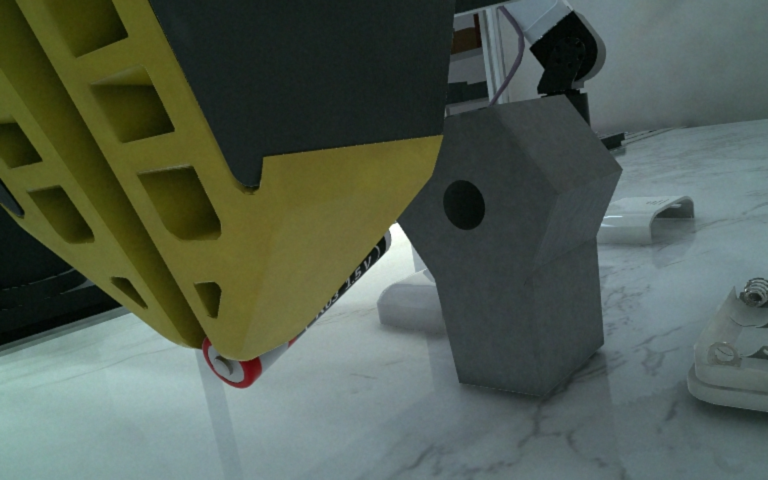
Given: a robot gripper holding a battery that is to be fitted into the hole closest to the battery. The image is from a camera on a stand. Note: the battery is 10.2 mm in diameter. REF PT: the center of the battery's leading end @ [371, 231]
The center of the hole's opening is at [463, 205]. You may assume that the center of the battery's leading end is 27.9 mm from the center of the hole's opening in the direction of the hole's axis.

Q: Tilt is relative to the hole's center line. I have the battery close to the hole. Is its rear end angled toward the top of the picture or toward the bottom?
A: Bottom
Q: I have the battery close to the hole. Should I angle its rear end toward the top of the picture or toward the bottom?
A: Top
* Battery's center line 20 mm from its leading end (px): [315, 283]
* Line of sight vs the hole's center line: 38 degrees
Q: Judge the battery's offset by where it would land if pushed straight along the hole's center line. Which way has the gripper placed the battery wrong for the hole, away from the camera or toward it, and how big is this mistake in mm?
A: Away from the camera, 3 mm.
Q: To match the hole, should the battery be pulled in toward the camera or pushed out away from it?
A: Pulled in
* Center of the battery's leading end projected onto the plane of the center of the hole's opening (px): [452, 204]
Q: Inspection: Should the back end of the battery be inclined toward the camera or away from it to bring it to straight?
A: The back end should be inclined 5° away from the camera.
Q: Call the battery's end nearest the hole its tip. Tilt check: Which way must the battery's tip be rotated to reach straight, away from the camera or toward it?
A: The tip must be rotated 5° toward the camera.
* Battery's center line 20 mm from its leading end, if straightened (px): [296, 256]
